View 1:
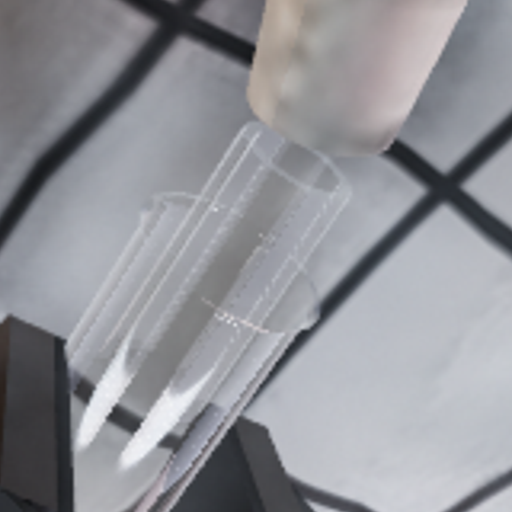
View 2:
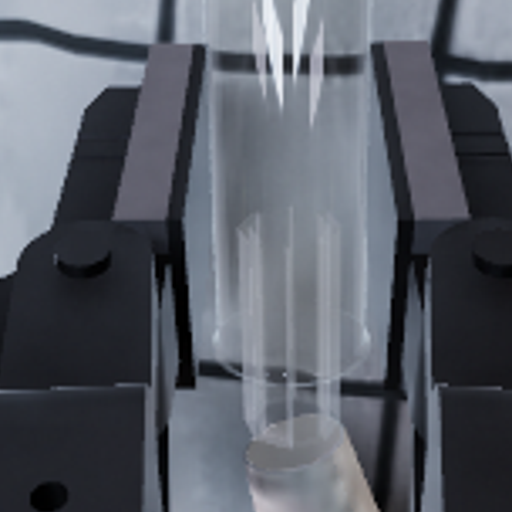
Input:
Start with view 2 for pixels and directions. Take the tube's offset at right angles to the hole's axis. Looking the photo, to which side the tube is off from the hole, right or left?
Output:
Right
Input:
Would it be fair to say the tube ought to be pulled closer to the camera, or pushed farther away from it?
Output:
pushed
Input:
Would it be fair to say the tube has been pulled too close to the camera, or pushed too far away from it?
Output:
pulled
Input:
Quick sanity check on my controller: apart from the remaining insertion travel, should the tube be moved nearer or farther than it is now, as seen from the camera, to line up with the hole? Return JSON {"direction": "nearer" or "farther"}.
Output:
{"direction": "farther"}
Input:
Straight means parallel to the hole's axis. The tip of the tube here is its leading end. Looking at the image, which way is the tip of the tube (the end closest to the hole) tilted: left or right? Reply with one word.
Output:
left
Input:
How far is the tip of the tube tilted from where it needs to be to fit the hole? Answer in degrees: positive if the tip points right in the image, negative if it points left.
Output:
-14°
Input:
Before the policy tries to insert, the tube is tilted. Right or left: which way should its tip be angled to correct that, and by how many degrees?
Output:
Right, 14 degrees
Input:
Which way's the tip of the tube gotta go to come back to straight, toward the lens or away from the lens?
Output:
Toward
